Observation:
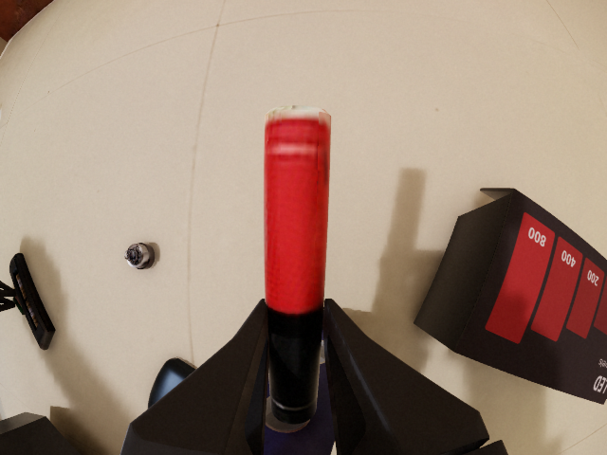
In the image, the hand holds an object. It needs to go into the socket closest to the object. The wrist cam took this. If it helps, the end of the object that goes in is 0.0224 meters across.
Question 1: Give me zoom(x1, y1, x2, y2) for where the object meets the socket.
zoom(180, 215, 420, 455)
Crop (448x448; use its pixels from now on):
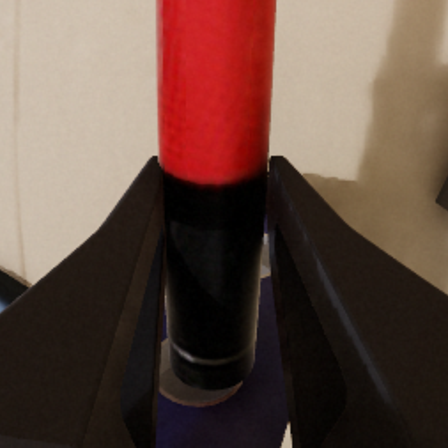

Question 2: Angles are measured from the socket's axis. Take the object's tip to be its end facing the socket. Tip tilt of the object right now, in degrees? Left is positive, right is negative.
-3.6°

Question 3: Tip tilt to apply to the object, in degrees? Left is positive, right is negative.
+3.6°

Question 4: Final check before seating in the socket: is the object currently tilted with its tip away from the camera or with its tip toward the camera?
It is tilted with its tip 4.6° toward the camera.

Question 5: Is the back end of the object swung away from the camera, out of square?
Yes

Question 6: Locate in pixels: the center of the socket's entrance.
[196, 367]

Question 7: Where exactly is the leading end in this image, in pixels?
[211, 362]

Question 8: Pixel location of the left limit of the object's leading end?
[170, 360]

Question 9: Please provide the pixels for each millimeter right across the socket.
3.7

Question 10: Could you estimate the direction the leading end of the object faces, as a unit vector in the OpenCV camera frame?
[-0.02, 0.98, 0.22]

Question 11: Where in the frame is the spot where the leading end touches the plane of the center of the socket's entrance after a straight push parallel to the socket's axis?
[210, 368]

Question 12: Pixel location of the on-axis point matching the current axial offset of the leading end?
[196, 361]
